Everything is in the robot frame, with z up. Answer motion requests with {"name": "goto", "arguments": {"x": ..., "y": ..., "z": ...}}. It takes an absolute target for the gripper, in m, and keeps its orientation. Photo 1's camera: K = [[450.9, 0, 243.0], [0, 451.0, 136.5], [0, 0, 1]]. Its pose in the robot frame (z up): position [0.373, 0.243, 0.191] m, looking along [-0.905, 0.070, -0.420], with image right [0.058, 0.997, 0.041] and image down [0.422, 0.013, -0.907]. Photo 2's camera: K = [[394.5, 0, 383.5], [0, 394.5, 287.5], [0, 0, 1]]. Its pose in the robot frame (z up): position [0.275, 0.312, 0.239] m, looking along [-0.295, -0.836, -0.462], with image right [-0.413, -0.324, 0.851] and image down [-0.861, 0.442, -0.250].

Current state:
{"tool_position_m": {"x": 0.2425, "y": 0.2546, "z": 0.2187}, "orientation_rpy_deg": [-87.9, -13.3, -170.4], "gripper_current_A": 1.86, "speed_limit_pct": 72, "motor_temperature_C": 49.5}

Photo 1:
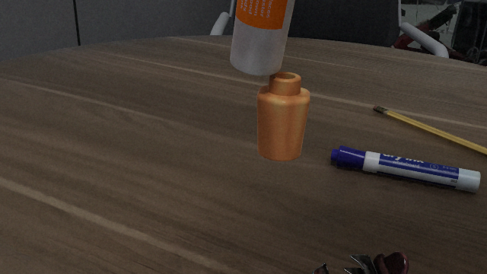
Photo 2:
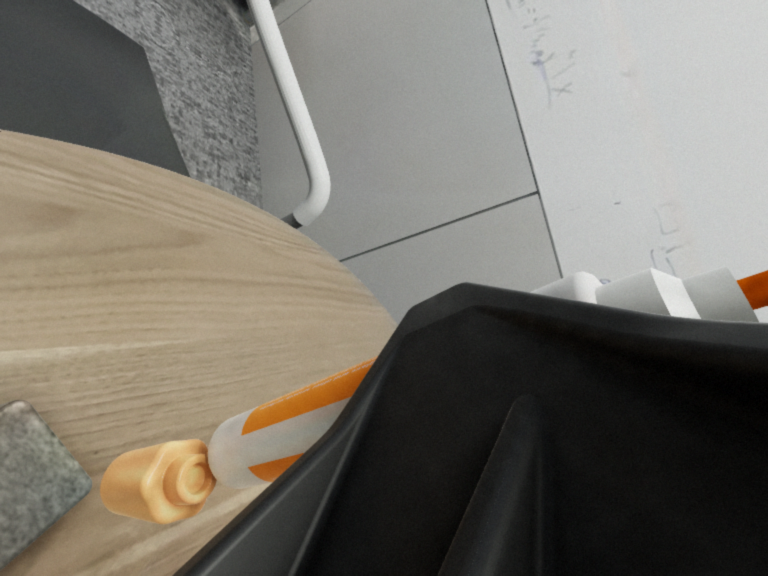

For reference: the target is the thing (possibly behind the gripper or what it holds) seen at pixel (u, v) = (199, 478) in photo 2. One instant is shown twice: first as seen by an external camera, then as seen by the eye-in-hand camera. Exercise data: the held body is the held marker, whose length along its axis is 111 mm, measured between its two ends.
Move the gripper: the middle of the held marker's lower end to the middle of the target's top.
{"name": "goto", "arguments": {"x": 0.2448, "y": 0.2648, "z": 0.2152}}
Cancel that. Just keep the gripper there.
{"name": "goto", "arguments": {"x": 0.2425, "y": 0.2546, "z": 0.2187}}
